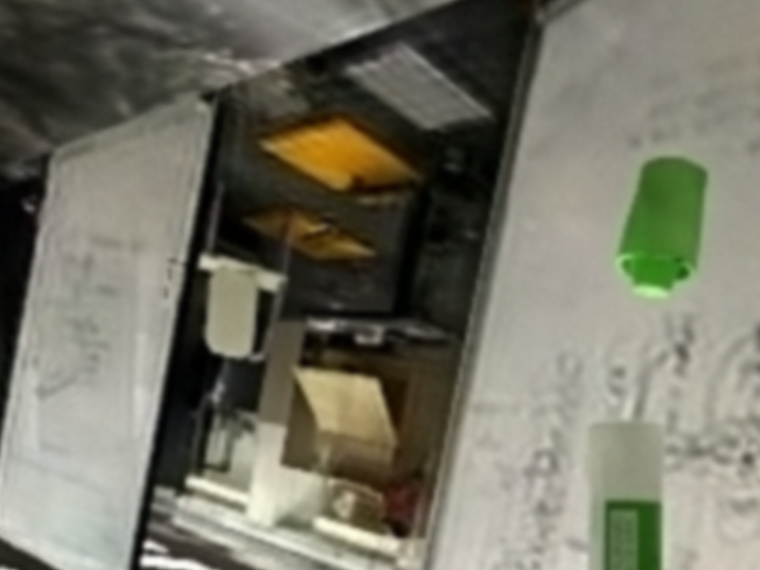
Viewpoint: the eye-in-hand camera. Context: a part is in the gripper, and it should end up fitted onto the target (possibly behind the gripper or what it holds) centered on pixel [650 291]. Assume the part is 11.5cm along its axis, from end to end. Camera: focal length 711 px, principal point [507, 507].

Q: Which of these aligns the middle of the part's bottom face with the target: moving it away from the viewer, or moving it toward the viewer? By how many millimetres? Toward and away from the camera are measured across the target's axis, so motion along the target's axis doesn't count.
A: Can't tell exactly from this view: probably between 5.0 mm toward and 7.0 mm away. A closer look or another angle would help.
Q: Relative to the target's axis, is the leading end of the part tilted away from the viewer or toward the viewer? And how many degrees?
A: away, 4 degrees
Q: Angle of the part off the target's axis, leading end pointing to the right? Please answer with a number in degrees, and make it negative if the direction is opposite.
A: -10
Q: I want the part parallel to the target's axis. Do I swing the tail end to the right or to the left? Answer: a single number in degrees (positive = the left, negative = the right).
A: 10
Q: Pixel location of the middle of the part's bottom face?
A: [626, 426]
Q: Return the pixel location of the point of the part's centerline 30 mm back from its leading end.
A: [624, 552]
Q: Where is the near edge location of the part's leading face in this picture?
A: [627, 419]
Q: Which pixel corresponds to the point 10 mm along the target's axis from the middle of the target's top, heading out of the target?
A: [642, 333]
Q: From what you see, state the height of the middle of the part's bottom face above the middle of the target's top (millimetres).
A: 31.9 mm
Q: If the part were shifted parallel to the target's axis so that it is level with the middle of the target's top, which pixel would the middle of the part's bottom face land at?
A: [653, 295]
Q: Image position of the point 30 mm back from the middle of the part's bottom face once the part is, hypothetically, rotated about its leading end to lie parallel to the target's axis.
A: [601, 549]
